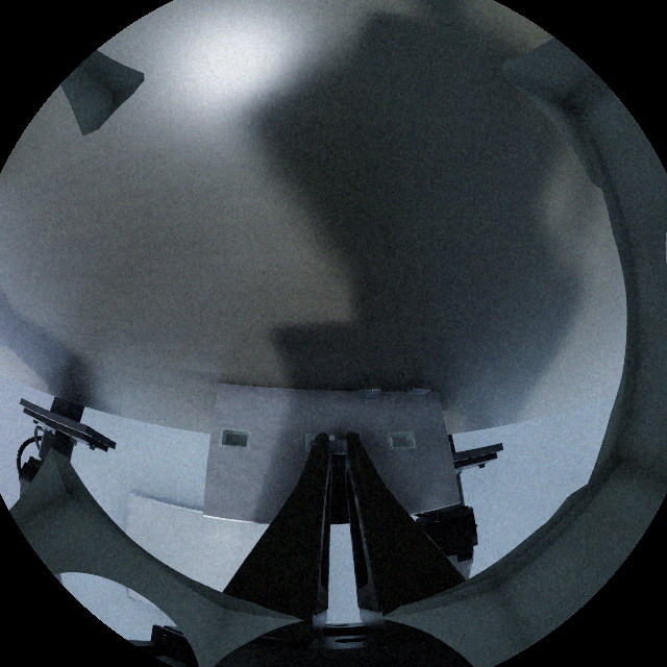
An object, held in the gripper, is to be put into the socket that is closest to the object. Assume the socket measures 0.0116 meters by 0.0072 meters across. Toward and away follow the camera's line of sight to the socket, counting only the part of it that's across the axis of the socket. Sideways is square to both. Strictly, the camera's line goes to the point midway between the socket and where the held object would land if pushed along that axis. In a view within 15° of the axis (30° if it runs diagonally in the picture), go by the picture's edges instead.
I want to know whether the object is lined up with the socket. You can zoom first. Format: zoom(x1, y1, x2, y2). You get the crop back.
zoom(280, 380, 390, 490)
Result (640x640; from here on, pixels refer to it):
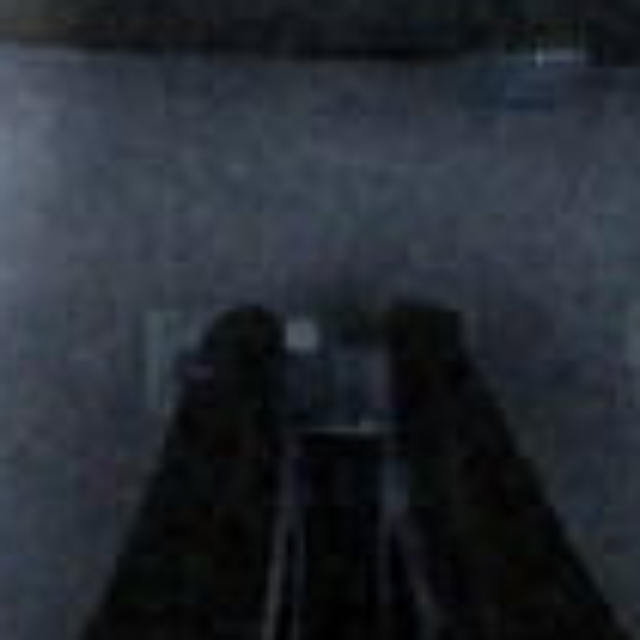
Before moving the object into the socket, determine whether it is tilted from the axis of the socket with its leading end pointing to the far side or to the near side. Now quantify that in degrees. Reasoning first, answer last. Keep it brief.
If it were straight, the object would be seen about 17° from end-on
It's seen about 1° from end-on
Its rear end leans 17 - 1 = 16° to the near side, so its leading end points to the far side
So: 16° to the far side
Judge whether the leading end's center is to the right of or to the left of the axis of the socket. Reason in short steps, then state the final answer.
Leading end at (332, 394), socket at (241, 367)
Gap along the axis ≈ 3.5 mm
Pushed straight in, it lands at (324, 404)
Its miss has a component of 89.4 px right
Scale that way ≈ 13.1 px/mm
Offset = 89.4 / 13.1 = 6.8 mm
So: Right
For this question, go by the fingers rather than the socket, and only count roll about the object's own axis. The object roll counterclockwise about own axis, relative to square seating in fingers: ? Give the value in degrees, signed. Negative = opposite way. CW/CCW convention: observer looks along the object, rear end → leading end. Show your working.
Across its leading end, its midline runs from (332, 433) to (332, 355)
Square in the fingers, that would run from (333, 433) to (331, 355)
So it's rolled about 2° clockwise
So: -2
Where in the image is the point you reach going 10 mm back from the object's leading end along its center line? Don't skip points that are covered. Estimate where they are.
(334, 393)
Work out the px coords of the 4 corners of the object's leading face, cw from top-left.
(263, 354), (402, 355), (402, 433), (261, 432)
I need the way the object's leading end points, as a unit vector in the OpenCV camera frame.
[0.00, 0.44, 0.90]
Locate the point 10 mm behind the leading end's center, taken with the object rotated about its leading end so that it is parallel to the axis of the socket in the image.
(359, 362)
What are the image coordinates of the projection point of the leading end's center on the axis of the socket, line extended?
(247, 356)
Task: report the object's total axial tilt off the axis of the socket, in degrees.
16
